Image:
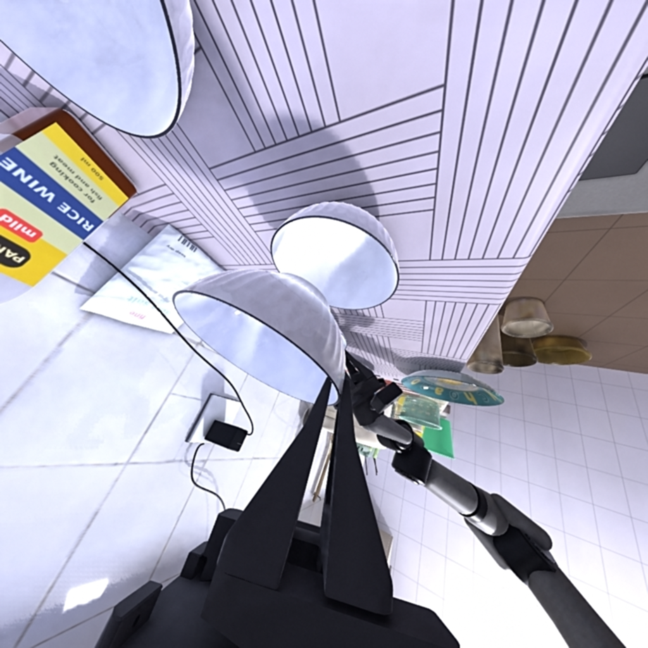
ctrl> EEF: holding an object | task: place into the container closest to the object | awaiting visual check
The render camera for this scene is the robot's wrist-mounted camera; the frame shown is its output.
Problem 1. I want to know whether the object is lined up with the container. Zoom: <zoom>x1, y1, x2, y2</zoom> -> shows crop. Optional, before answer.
<zoom>120, 110, 460, 450</zoom>
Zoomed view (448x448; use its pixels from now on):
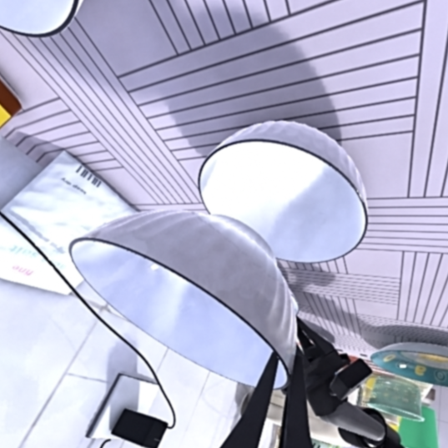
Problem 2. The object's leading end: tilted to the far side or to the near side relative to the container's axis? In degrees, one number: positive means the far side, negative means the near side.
7
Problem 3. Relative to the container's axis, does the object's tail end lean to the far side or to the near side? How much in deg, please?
Near side, 7°
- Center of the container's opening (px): (278, 216)
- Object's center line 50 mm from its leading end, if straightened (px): (201, 331)
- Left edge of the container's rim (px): (199, 183)
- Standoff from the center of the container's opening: 40.8 mm
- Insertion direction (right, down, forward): [0.31, -0.87, 0.39]
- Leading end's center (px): (235, 251)
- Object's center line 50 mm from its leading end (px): (186, 320)
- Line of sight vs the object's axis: 57°
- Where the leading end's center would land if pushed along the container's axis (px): (257, 200)
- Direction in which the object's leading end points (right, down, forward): [0.43, -0.74, 0.52]
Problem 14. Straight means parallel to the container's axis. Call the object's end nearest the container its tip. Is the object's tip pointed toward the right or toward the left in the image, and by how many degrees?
Toward the right, 10°
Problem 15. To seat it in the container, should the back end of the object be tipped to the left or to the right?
right
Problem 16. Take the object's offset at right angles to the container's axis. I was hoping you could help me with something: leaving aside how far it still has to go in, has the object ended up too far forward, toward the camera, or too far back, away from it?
forward
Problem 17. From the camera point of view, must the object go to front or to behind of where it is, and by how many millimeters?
To behind, 7.5 mm
